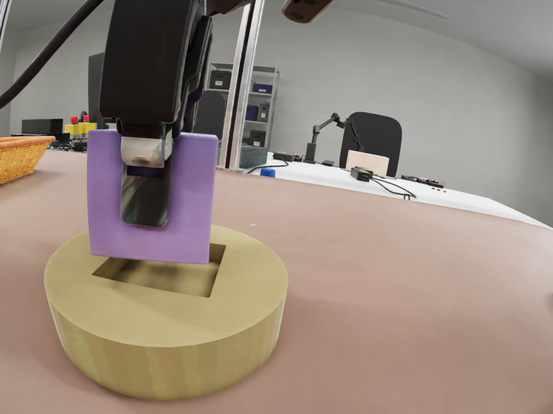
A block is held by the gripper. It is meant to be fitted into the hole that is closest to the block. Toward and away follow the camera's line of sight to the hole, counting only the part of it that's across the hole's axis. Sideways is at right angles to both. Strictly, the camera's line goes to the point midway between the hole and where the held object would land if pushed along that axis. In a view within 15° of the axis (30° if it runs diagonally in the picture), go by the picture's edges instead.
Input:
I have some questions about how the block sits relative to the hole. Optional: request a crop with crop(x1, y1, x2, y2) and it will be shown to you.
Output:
crop(20, 80, 300, 360)
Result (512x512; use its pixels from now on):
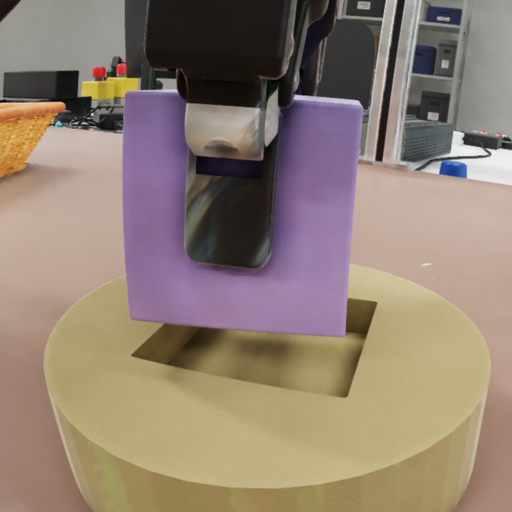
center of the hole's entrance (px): (266,327)
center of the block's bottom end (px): (250,289)
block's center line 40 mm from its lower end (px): (254,164)
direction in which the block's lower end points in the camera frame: [-0.13, 0.96, 0.24]
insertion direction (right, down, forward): [-0.13, 0.96, 0.26]

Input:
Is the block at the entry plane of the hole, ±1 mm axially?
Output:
no
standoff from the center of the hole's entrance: 13.0 mm
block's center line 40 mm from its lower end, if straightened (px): (253,164)
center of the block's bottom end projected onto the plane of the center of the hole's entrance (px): (251,326)

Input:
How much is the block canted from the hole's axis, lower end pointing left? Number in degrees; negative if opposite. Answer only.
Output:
0

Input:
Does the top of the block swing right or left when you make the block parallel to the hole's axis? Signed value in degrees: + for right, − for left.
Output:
0

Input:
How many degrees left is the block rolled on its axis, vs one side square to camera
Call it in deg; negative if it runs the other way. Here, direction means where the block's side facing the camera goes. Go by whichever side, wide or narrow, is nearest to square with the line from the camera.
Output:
10

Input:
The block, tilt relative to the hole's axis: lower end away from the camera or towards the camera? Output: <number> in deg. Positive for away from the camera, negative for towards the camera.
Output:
-1

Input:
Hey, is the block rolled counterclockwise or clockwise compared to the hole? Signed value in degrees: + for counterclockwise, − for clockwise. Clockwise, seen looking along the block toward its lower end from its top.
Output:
11

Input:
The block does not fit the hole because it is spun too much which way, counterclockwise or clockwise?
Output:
counterclockwise

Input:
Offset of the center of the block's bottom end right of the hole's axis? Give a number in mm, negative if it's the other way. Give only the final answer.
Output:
-4.9

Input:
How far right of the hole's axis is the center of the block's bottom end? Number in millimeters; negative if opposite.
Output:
-4.9
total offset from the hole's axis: 4.9 mm
